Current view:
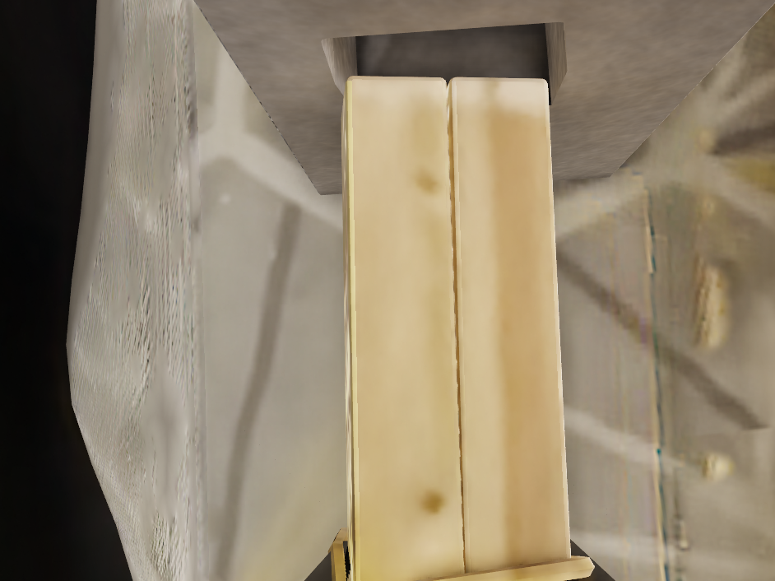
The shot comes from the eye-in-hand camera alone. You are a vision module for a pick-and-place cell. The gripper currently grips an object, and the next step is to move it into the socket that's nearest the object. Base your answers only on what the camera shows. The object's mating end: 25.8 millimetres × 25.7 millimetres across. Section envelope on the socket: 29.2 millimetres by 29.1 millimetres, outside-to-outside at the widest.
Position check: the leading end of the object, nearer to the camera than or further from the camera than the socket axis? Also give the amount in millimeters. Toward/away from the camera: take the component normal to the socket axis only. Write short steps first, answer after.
Leading end at (440, 113), socket at (451, 76)
Gap along the axis ≈ 3.5 mm
Pushed straight in, it lands at (439, 87)
Its miss has a component of 9.9 px further from the camera
Scale that way ≈ 2.66 px/mm
Offset = 9.9 / 2.66 = 3.7 mm
Answer: Further, 3.7 mm
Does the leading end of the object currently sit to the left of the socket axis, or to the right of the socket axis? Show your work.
Leading end at (440, 113), socket at (451, 76)
Gap along the axis ≈ 3.5 mm
Pushed straight in, it lands at (439, 87)
Its miss has a component of 12.7 px to the left
Scale that way ≈ 7.89 px/mm
Offset = 12.7 / 7.89 = 1.6 mm
Answer: Left
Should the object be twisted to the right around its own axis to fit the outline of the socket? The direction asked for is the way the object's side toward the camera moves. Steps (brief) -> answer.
Across its leading end, its midline runs from (341, 112) to (538, 115)
Matched to the socket, that would run from (341, 117) to (541, 110)
So it's rolled about 8° to the right
Answer: No
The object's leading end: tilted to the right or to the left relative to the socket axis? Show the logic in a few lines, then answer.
Leading end at (440, 113)
50 mm back along its center line: (453, 515)
If it were straight, that would be at (465, 512)
The difference has a component of 11.7 px to the left
At about 8.33 px/mm, that's 11.7 / 8.33 = 1.4 mm
Its tail end leans asin(1.4 / 50) = 2° that way, so its leading end points to the right
Answer: Right
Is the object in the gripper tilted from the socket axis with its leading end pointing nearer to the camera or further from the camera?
Further
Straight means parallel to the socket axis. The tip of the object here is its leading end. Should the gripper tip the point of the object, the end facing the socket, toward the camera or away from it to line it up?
Toward the camera
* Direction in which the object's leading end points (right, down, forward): [-0.02, -0.99, 0.16]
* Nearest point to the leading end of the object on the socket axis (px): (452, 103)
